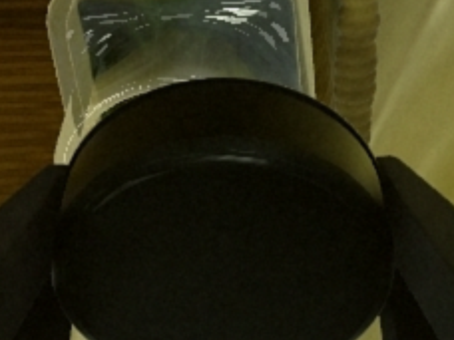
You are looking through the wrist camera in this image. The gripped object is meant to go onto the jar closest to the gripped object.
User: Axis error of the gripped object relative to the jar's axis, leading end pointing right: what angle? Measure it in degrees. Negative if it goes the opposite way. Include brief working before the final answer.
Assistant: Leading end at (223, 208)
10 mm back along its center line: (223, 263)
If it were straight, that would be at (221, 264)
The difference has a component of 1.7 px right
At about 7.94 px/mm, that's 1.7 / 7.94 = 0.2 mm
Its back end leans asin(0.2 / 10) = 1° that way, so its leading end points left
Answer: -1
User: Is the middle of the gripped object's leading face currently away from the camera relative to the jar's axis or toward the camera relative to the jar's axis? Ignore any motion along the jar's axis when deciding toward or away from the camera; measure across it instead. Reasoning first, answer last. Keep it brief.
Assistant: Leading end at (223, 208), jar at (181, 180)
Gap along the axis ≈ 7.7 mm
Pushed straight on, it lands at (224, 170)
Its miss has a component of 13.0 px toward the camera
Scale that way ≈ 5.19 px/mm
Offset = 13.0 / 5.19 = 2.5 mm
Answer: toward
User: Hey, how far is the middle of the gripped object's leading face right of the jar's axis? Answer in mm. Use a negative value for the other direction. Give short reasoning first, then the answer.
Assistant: Leading end at (223, 208), jar at (181, 180)
Gap along the axis ≈ 7.7 mm
Pushed straight on, it lands at (224, 170)
Its miss has a component of 42.4 px right
Scale that way ≈ 6.9 px/mm
Offset = 42.4 / 6.9 = 6.1 mm
Answer: 6.1
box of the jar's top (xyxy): [52, 75, 309, 269]
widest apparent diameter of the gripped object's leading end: 321 px
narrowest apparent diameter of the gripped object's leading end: 239 px
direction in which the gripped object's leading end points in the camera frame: [-0.02, -0.52, 0.85]
